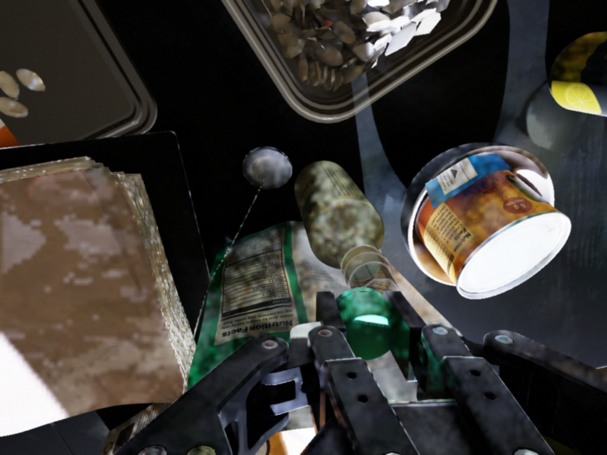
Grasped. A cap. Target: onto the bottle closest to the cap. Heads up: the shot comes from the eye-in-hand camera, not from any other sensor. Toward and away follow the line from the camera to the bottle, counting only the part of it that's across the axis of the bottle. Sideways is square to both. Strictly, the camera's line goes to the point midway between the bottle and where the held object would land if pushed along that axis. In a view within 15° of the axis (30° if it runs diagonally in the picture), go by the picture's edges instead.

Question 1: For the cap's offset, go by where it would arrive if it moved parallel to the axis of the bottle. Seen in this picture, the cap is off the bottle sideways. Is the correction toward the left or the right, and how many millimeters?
Toward the right, 10.9 mm
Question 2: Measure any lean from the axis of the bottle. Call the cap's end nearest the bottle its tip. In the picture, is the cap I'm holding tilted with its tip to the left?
No
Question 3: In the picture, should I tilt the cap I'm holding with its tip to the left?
Yes
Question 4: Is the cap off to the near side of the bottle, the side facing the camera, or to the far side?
near
